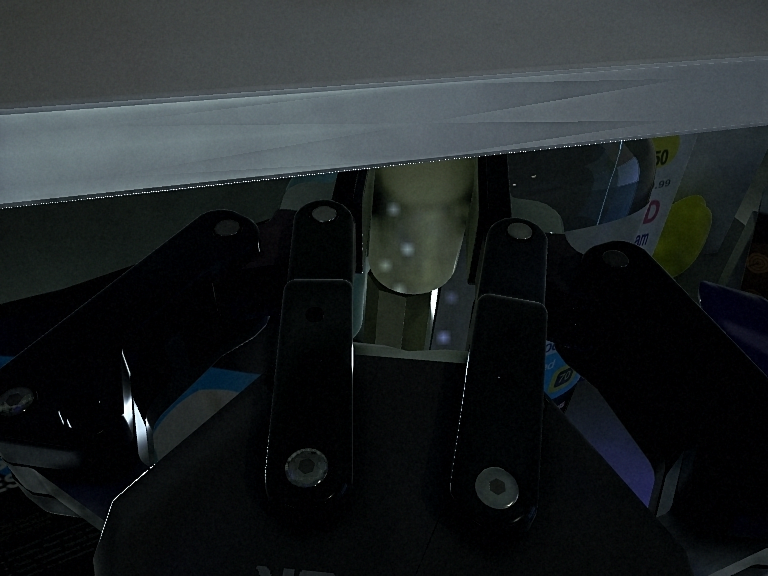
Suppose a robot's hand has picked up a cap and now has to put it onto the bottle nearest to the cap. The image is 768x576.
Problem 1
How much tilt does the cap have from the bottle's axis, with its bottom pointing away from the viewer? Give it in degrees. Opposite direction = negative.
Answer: 14
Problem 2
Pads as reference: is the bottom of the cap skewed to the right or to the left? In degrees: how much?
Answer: 1 degree left
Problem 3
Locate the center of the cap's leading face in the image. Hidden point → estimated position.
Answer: [412, 260]
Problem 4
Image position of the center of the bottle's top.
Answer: [403, 274]
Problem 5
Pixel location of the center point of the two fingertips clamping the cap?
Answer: [425, 151]
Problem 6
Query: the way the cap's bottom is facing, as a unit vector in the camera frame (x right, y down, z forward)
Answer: [-0.04, 0.60, 0.80]
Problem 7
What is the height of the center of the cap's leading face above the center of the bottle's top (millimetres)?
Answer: 5
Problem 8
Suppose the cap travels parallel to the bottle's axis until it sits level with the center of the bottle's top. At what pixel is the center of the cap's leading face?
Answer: [410, 275]
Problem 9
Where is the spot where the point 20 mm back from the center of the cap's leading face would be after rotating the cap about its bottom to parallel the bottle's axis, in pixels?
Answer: [419, 199]
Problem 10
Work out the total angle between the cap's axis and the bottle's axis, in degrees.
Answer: 14
